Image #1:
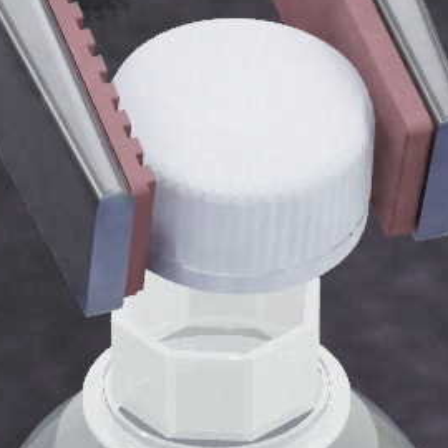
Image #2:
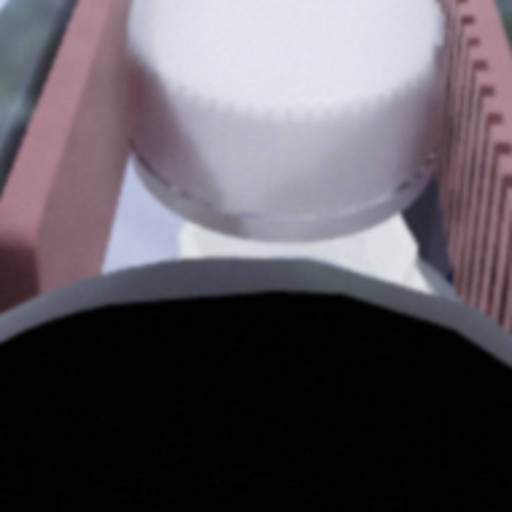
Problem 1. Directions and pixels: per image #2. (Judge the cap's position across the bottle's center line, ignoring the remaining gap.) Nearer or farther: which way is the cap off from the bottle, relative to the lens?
Farther
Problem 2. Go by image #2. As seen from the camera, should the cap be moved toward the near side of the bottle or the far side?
near
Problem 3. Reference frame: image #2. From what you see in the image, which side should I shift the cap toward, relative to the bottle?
The right
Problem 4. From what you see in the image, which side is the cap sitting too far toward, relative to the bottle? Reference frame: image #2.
The left
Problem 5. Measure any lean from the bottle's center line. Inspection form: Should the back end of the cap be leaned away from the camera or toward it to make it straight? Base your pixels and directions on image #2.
The back end should be leaned 10° toward the camera.
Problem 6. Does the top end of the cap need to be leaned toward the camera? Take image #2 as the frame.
Yes
